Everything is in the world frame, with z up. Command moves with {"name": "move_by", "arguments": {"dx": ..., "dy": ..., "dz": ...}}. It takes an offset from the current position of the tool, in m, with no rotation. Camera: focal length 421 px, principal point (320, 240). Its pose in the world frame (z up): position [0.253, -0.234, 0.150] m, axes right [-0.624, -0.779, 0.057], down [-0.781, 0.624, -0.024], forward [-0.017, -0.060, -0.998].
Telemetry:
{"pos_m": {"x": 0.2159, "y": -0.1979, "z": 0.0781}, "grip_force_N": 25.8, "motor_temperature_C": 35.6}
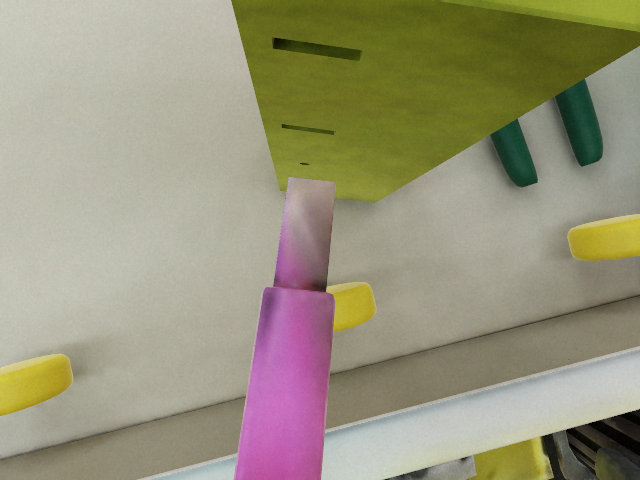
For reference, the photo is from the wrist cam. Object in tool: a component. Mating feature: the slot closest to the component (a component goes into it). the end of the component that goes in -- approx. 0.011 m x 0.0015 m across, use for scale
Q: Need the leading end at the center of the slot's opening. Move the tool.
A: {"name": "move_by", "arguments": {"dx": 0.0104, "dy": -0.0073, "dz": -0.0029}}
